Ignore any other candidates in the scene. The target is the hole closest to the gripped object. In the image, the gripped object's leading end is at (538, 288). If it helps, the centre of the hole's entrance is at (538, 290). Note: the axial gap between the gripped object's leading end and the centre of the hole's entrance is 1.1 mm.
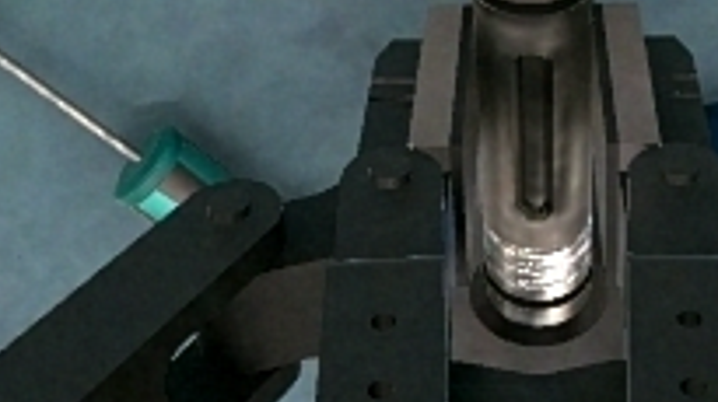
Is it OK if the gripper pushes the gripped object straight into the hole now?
Not yet. Swing the gripped object's rear end 3 degrees away from the camera, pivoting on its leading end. Then slide it straight in.
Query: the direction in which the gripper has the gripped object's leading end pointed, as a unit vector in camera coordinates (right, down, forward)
[0.03, 0.80, 0.60]
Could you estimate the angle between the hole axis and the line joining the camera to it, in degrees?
42 degrees
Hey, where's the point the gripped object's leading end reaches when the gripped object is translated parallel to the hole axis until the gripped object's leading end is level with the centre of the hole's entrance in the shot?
(538, 293)
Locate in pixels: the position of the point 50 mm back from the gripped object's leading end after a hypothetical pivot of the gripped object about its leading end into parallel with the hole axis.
(533, 56)
